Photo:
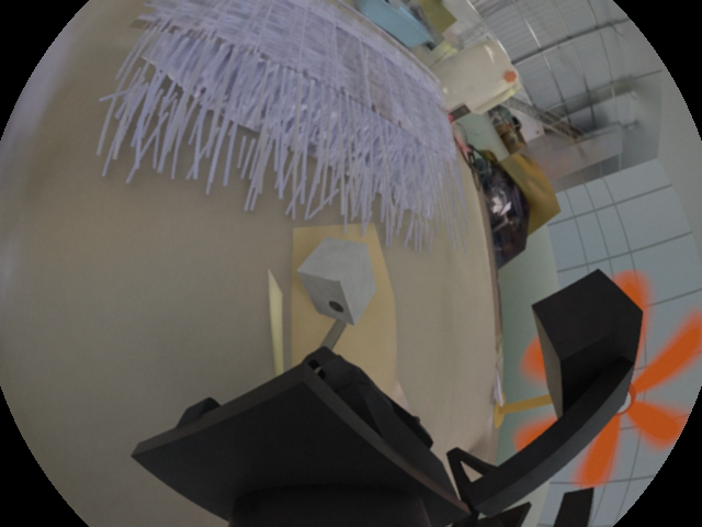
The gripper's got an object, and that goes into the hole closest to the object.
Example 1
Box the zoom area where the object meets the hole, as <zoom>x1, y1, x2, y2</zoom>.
<zoom>290, 280, 400, 390</zoom>
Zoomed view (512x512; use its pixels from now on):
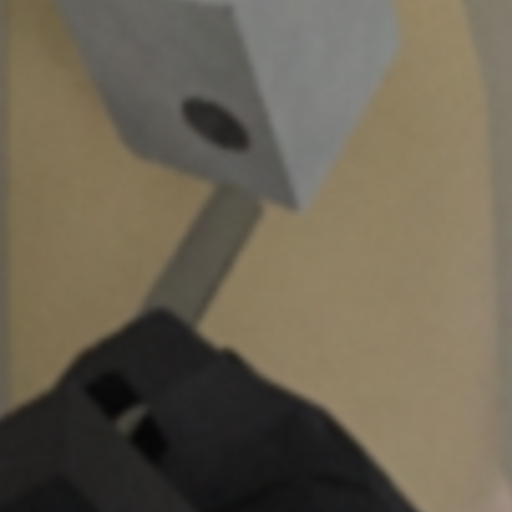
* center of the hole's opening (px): (215, 125)
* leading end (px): (239, 199)
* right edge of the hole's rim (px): (244, 144)
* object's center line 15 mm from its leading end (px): (190, 280)
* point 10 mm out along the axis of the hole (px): (182, 174)
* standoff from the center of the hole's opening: 0.0115 m
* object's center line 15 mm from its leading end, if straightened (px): (187, 282)
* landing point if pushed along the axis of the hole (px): (277, 139)
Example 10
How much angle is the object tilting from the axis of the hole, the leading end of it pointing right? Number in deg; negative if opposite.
-1
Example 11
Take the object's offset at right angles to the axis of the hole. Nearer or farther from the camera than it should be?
nearer
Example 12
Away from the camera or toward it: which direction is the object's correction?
Away from the camera.
